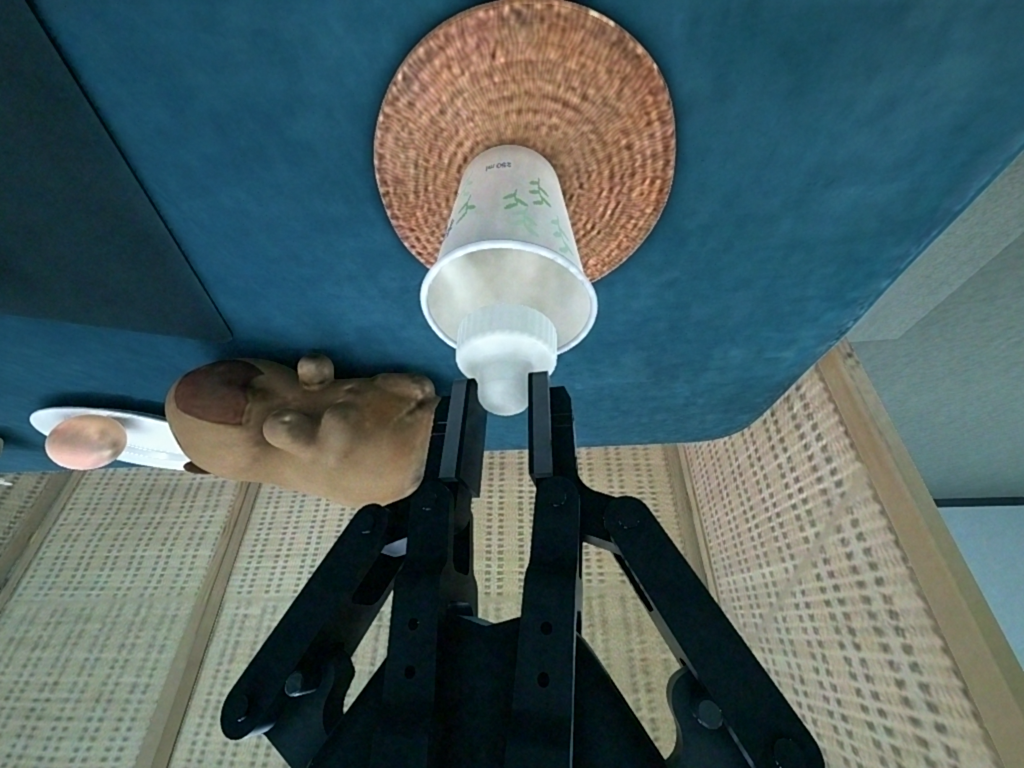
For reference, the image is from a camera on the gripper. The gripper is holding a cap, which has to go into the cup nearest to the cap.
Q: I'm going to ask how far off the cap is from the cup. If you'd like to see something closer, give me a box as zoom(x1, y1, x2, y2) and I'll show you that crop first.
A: zoom(300, 150, 640, 490)
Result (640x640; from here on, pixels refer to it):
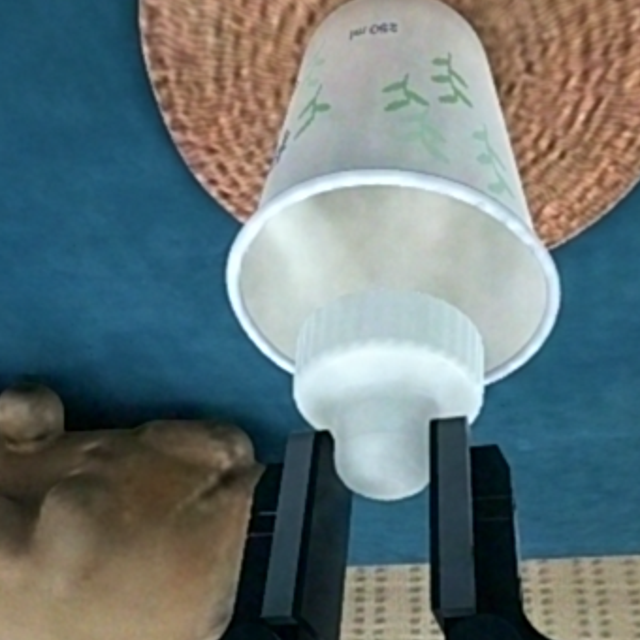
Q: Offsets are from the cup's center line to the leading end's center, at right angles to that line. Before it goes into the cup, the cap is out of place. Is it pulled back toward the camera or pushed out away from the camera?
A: Pulled back
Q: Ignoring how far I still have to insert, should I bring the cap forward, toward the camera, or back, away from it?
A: I should bring it back.
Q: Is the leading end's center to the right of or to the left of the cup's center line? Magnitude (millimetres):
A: Left, 1.3 mm
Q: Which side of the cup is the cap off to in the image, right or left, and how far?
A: Left, 1.3 mm
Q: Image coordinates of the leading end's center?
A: (390, 352)
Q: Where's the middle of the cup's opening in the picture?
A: (396, 309)
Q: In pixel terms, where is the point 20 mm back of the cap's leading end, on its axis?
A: (386, 432)
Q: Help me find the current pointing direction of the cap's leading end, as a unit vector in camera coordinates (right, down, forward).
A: [0.03, -0.85, 0.52]
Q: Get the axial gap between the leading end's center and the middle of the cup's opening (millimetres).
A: 14.4 mm
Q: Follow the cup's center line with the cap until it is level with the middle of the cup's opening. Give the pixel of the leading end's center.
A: (391, 300)
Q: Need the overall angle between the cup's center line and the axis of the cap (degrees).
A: 1°
